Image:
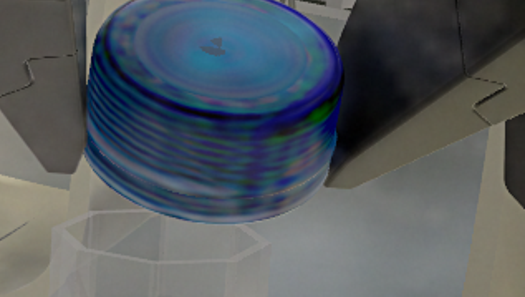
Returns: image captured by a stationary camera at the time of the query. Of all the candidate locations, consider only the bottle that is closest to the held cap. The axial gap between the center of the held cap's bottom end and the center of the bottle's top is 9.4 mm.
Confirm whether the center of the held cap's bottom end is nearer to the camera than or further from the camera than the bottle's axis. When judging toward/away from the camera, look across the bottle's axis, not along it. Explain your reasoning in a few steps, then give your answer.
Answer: Lower end at (203,148), bottle at (160,235)
Gap along the axis ≈ 9.4 mm
Pushed straight on, it lands at (198,219)
Its miss has a component of 18.5 px further from the camera
Scale that way ≈ 1.98 px/mm
Offset = 18.5 / 1.98 = 9.3 mm
=> further
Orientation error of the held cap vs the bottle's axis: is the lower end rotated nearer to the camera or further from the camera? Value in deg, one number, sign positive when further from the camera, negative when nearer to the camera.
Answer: 23
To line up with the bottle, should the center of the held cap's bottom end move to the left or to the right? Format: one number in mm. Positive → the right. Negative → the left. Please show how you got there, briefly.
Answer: Lower end at (203,148), bottle at (160,235)
Gap along the axis ≈ 9.4 mm
Pushed straight on, it lands at (198,219)
Its miss has a component of 36.8 px to the right
Scale that way ≈ 7.83 px/mm
Offset = 36.8 / 7.83 = 4.7 mm
=> -4.7
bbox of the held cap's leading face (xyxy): [79, 77, 327, 226]
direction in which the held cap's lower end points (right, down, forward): [-0.05, 0.78, 0.62]
